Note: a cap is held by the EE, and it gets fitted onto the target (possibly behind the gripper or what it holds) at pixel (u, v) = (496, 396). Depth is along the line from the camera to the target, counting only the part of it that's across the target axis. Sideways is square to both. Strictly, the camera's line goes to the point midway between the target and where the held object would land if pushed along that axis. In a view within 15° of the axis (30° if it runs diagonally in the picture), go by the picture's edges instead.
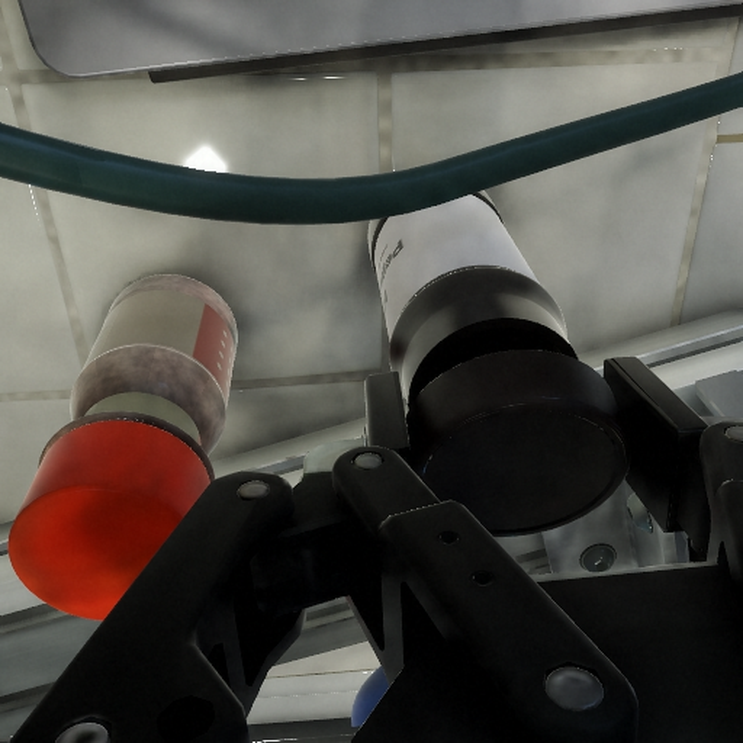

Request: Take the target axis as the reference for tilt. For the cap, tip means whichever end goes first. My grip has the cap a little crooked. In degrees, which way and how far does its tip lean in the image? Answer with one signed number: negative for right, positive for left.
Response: -7°

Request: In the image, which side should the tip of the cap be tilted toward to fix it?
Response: Left

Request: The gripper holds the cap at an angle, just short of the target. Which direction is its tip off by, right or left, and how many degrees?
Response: Right, 7 degrees

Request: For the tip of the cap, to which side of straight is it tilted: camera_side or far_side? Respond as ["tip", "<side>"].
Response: ["tip", "camera_side"]

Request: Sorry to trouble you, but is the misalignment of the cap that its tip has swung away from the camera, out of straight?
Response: No
